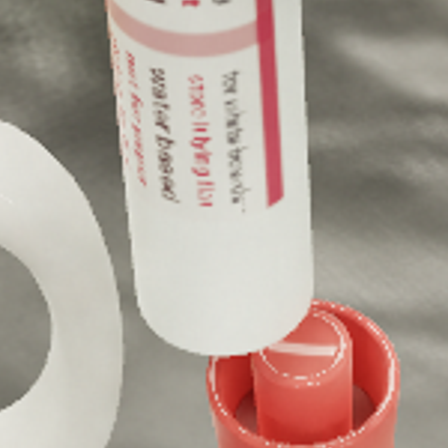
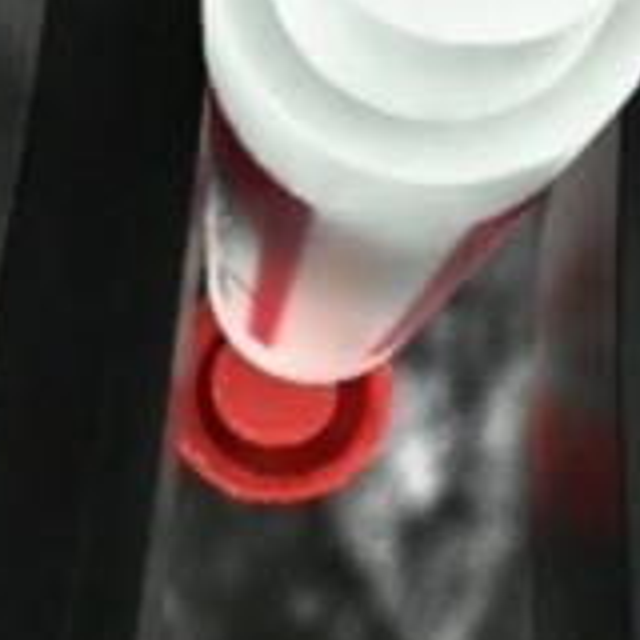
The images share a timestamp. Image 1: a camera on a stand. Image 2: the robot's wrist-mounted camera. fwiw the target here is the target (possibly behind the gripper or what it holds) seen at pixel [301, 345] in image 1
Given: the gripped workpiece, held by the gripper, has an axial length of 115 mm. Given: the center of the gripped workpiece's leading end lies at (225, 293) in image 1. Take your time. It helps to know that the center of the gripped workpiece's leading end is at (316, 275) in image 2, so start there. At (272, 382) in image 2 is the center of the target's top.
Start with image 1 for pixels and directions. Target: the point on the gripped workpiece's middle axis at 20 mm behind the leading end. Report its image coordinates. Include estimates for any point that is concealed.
(214, 147)

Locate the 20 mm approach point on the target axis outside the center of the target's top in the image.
(294, 215)

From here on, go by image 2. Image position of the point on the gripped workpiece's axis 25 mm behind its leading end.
(334, 228)

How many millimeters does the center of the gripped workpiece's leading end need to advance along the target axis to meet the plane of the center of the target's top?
1.3 mm

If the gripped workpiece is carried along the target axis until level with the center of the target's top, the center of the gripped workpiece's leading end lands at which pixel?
(316, 277)

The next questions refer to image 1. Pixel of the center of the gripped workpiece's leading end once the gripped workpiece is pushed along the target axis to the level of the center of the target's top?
(226, 302)

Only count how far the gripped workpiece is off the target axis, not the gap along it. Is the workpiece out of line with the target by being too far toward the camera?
No

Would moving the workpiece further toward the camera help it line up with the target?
Yes

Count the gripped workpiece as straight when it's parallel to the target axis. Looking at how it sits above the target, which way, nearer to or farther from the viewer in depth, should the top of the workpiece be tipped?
Toward the viewer

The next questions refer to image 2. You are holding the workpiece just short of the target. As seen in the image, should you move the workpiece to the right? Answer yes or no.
No

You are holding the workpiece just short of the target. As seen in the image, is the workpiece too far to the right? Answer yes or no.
Yes
